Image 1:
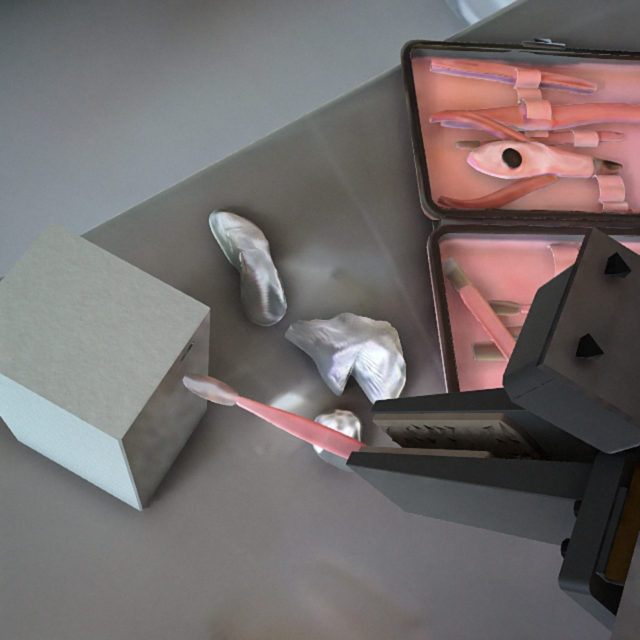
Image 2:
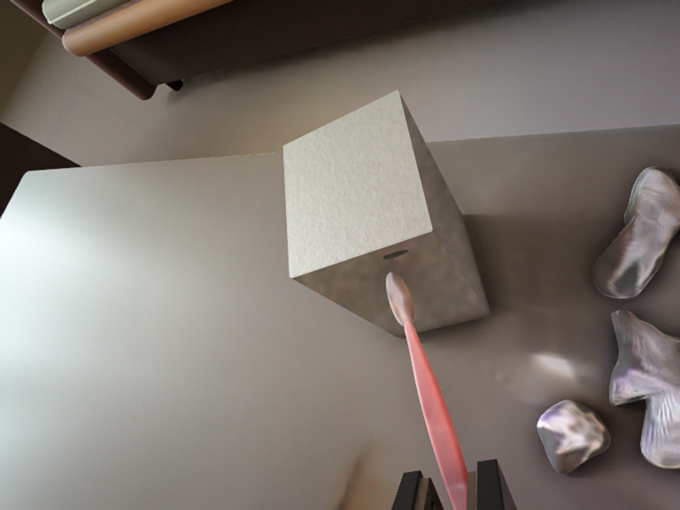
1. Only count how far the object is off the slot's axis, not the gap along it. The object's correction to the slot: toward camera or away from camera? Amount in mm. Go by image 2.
Toward camera, 8.2 mm.

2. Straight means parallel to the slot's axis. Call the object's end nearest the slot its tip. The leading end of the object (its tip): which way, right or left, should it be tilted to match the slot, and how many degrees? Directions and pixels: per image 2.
Right, 7°

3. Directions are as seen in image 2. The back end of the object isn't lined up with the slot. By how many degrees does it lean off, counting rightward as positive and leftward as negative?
+7°

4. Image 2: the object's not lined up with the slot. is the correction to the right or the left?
to the right

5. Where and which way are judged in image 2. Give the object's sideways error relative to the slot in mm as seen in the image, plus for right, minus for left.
-2.1 mm

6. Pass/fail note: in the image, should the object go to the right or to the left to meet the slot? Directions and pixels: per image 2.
To the right
